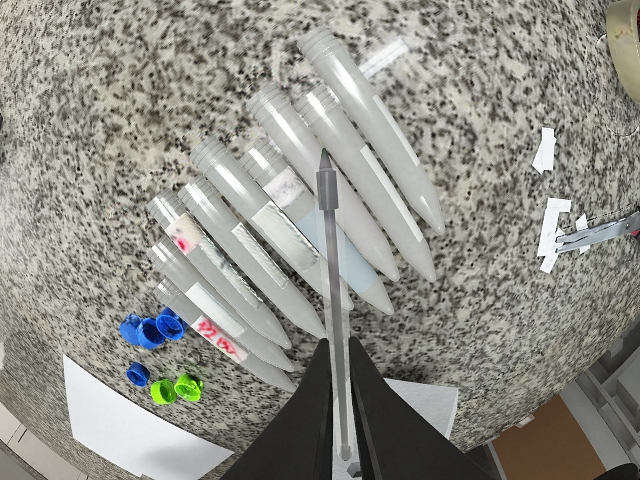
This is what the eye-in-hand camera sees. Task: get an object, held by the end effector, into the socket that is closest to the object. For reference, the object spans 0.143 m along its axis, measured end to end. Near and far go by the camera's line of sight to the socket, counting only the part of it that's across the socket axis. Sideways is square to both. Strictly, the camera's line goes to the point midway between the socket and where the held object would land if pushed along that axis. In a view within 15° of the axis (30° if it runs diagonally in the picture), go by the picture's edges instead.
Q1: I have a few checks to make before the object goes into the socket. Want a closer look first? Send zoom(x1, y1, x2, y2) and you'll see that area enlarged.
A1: zoom(280, 380, 380, 480)
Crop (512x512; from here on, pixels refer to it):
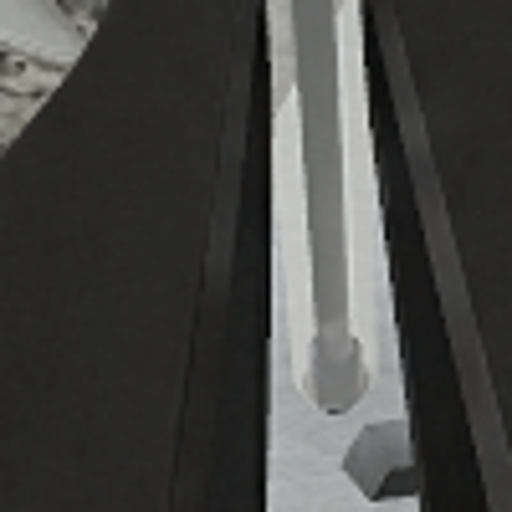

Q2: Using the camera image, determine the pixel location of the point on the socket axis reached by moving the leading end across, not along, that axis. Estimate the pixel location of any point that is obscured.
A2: [367, 412]

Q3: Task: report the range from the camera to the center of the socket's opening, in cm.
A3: 17.4 cm

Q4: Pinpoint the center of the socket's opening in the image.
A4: [394, 459]

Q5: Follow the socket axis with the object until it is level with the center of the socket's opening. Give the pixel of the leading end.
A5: [364, 439]

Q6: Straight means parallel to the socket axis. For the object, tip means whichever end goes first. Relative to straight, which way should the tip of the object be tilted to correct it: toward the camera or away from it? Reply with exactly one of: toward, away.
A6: away

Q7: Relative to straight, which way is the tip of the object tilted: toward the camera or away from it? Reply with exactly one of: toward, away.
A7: toward

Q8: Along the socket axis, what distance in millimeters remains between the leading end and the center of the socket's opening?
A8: 13.9 mm

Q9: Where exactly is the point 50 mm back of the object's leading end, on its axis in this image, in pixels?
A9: [317, 74]

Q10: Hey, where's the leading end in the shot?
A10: [336, 390]

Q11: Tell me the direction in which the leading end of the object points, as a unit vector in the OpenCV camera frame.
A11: [0.08, 0.96, 0.27]

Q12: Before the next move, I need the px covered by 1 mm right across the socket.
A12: 9.4

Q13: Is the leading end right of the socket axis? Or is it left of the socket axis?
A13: left

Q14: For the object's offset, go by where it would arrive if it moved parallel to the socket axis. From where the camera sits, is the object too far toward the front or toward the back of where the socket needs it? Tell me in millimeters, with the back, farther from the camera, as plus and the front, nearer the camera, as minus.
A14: +4.0 mm

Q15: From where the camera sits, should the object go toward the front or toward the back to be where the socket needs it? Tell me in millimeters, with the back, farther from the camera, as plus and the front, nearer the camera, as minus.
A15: -4.0 mm
